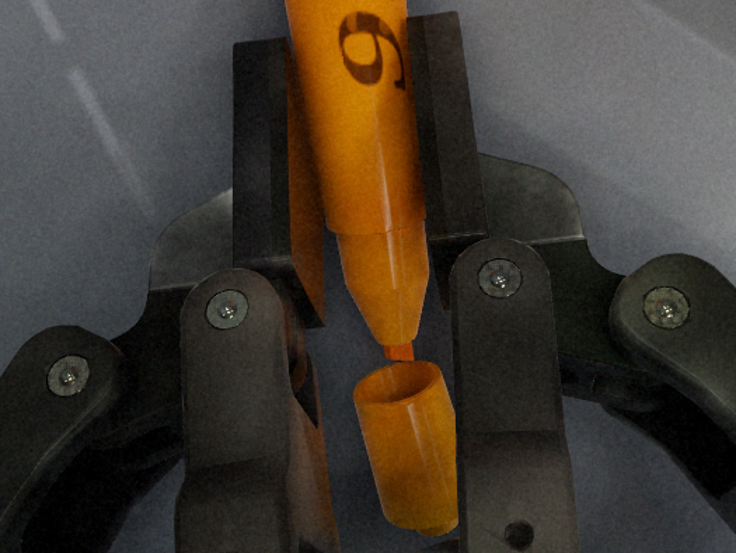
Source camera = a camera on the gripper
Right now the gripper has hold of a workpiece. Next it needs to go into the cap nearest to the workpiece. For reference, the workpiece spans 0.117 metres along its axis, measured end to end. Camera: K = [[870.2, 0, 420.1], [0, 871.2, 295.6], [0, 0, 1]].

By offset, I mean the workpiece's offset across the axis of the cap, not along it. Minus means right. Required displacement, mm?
2 mm
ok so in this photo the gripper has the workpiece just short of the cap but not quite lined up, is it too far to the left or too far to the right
too far to the right
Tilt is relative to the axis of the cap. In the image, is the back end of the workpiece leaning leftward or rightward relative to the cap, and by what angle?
Rightward, 7°
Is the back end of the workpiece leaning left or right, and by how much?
Right, 7°
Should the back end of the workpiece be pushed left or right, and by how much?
Left, 7°
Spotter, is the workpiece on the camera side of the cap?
Yes
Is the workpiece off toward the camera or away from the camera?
toward the camera
